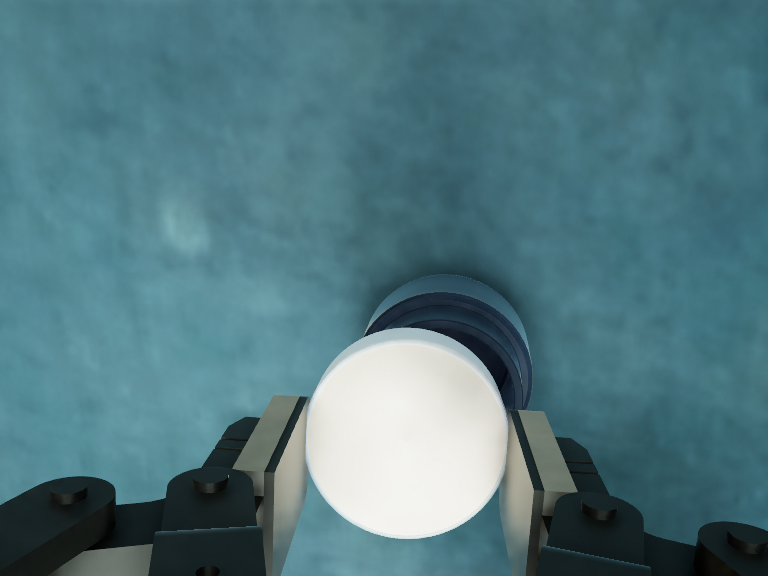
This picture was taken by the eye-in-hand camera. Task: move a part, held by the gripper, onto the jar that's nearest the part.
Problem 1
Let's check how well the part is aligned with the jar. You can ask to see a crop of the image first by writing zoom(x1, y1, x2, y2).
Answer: zoom(190, 136, 630, 576)
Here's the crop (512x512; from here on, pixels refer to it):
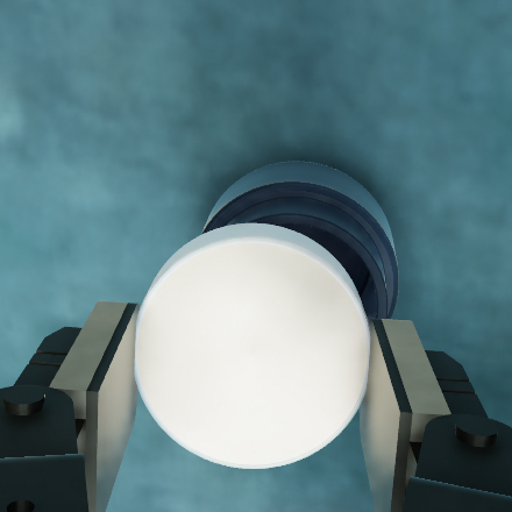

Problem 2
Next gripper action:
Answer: Swing the part's rear end 2.7 deg to the left and 7.6 deg away from the viewer, pivoting on its leading end. Shift the part 6 mm to the right and 2 mm toward the viewer. Then slide it straight on.

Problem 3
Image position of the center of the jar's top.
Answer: (290, 305)

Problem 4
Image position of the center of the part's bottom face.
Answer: (252, 333)

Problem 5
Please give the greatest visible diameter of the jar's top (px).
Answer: 193 px

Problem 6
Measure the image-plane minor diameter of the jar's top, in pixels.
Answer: 177 px

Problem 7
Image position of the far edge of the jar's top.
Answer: (276, 391)

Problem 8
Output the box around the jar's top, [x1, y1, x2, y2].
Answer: [196, 213, 388, 392]

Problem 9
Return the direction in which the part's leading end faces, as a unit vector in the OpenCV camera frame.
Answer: [0.05, -0.14, 0.99]

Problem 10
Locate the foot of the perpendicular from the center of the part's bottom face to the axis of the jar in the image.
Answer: (288, 328)

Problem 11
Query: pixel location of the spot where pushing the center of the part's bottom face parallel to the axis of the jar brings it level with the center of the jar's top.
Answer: (257, 309)
